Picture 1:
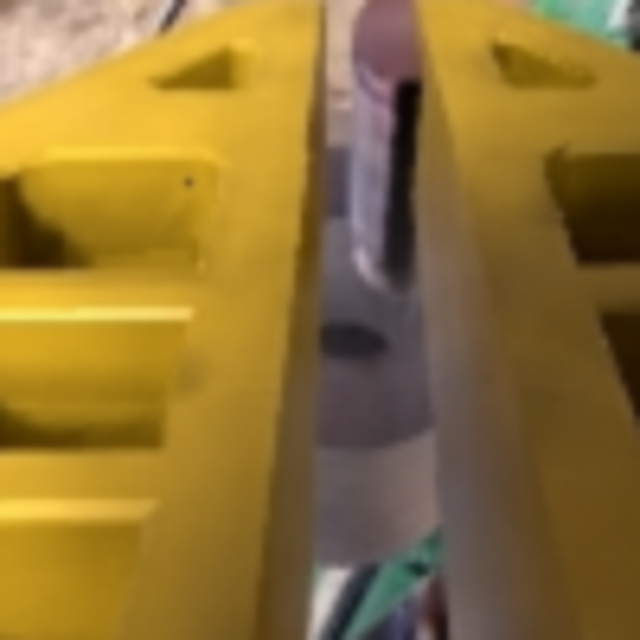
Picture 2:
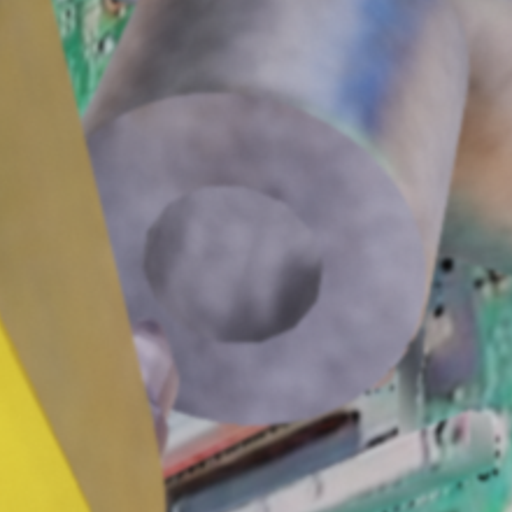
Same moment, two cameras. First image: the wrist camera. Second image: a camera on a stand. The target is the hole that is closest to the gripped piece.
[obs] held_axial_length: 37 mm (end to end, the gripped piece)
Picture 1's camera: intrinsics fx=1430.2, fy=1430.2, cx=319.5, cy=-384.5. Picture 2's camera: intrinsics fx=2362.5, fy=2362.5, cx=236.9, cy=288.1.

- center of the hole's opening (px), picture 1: (350, 285)
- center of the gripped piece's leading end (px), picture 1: (392, 285)
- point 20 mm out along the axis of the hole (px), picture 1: (357, 169)
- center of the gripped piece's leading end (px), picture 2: (148, 330)
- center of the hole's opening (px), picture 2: (232, 266)
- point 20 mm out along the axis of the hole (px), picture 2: (173, 446)
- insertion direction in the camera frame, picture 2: [0.17, -0.53, 0.83]
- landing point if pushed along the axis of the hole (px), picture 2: (169, 274)
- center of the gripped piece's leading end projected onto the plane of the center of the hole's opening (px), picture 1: (388, 321)
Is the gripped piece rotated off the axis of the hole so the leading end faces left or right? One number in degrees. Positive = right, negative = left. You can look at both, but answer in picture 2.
0
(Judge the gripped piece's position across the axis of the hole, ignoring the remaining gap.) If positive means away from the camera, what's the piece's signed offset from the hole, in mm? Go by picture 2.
+2.2 mm
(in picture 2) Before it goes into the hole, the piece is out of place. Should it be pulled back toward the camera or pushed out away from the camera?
Pulled back
